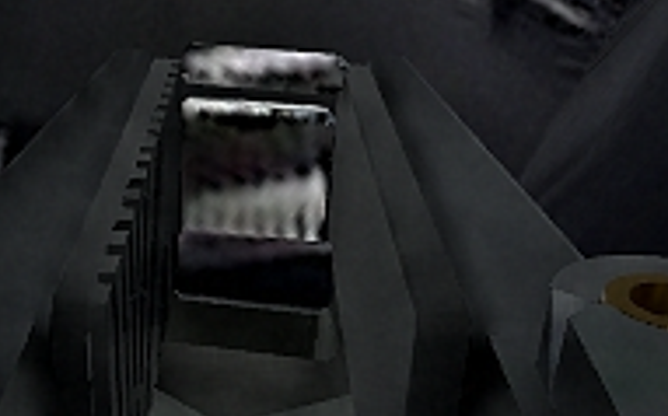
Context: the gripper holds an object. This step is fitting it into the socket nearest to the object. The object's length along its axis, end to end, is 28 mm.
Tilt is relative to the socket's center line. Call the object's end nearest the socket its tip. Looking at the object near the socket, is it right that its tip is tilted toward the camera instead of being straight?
Yes
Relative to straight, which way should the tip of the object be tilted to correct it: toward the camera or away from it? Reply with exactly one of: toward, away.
away
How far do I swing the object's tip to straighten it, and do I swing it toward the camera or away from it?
17°, away from the camera
